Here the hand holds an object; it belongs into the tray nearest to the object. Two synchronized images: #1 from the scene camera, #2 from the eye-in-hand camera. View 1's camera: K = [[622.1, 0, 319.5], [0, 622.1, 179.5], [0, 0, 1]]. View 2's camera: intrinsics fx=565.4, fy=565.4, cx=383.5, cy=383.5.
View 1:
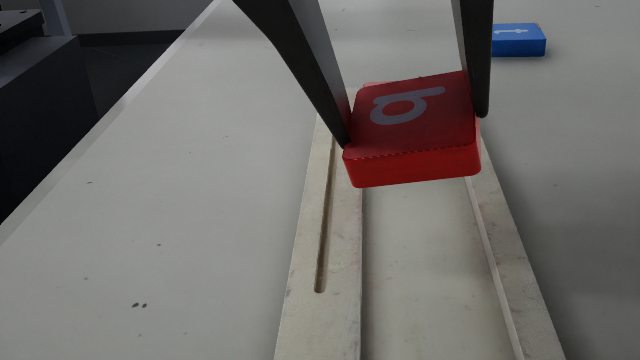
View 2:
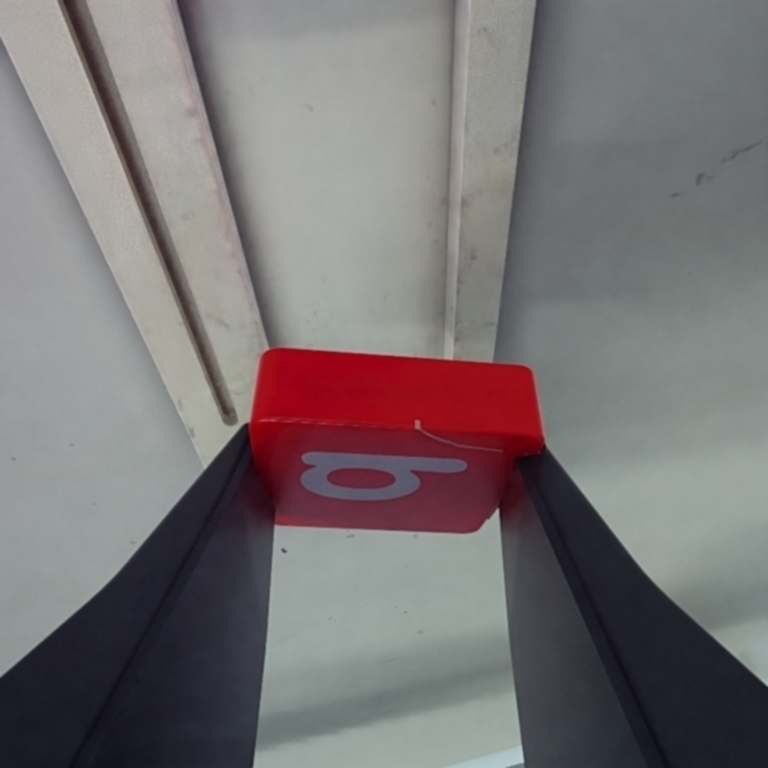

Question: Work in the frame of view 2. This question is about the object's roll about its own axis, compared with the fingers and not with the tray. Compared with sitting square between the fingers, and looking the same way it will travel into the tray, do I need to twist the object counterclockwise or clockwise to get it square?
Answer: counterclockwise

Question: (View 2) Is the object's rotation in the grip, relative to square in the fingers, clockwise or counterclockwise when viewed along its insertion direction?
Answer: Clockwise

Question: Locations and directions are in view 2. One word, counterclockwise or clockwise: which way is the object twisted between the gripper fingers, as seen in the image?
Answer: clockwise

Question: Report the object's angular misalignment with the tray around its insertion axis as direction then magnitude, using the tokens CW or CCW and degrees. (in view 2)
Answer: CW 9

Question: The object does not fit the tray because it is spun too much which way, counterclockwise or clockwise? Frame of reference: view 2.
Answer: clockwise

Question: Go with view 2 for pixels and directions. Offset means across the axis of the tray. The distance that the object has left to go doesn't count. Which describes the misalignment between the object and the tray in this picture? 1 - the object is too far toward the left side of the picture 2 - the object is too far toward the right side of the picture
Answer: 1

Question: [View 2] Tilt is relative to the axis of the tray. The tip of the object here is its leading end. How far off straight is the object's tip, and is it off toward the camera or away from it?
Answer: 9°, toward the camera

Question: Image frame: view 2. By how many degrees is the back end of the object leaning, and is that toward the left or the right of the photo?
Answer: 15°, toward the left.

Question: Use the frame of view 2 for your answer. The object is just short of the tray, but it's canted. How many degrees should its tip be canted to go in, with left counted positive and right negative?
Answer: +15°
